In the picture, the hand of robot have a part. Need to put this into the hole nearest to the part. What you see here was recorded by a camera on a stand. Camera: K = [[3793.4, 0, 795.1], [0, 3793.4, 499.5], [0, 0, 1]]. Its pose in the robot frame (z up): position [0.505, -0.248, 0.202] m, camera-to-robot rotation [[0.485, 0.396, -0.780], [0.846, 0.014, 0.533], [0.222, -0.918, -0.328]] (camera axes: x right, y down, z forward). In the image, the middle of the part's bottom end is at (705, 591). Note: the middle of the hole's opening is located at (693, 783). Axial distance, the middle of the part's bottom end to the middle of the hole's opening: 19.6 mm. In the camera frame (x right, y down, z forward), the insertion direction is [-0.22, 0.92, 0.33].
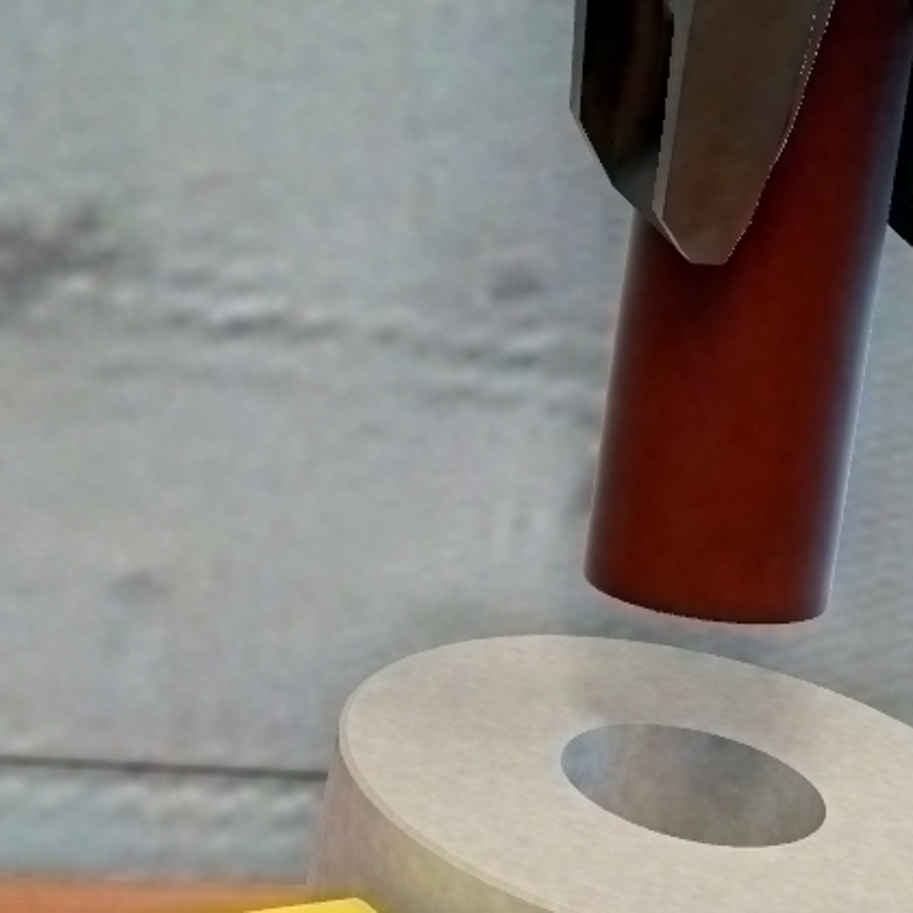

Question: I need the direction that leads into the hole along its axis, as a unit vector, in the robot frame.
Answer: [0.00, 0.00, -1.00]
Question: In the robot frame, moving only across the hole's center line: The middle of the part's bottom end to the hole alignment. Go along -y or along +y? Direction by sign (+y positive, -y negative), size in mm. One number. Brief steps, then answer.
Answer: Move right ≈ 3.6 mm, along [0.55, 0.83, 0.00]
Move to the far side ≈ -6.1 mm, along [-0.83, 0.55, 0.00]
y: 3.6 × 0.83 + -6.1 × 0.55 = -0.4 mm
Final answer: -0.4
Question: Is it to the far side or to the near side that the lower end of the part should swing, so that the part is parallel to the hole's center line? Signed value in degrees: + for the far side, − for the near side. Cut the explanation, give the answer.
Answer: 7
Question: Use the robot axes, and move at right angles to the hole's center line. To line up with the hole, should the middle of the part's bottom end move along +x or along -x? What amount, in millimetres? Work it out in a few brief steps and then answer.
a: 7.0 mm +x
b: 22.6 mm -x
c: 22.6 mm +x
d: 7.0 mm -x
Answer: Move right ≈ 3.6 mm, along [0.55, 0.83, 0.00]
Move to the far side ≈ -6.1 mm, along [-0.83, 0.55, 0.00]
x: 3.6 × 0.55 + -6.1 × -0.83 = 7.0 mm
Final answer: a
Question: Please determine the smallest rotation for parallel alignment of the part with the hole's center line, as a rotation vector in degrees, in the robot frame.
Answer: [0, 8, 0]
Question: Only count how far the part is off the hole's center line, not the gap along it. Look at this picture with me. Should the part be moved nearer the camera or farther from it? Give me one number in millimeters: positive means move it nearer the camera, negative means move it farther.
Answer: +6.1 mm
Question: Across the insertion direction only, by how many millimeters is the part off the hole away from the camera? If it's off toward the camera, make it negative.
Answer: +6.1 mm
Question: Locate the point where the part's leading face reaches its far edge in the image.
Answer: (713, 563)
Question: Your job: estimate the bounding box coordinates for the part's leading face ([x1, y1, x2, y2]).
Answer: [581, 558, 828, 627]
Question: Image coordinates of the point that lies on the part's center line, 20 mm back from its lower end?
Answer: (731, 411)
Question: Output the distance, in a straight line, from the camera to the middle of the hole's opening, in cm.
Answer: 41.1 cm
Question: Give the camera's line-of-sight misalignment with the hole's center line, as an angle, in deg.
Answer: 66
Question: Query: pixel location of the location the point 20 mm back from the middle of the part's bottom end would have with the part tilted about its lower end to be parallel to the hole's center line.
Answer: (745, 420)
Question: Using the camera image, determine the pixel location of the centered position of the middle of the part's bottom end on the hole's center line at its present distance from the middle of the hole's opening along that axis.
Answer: (733, 619)
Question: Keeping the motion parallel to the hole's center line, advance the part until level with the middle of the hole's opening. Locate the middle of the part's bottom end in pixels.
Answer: (666, 754)
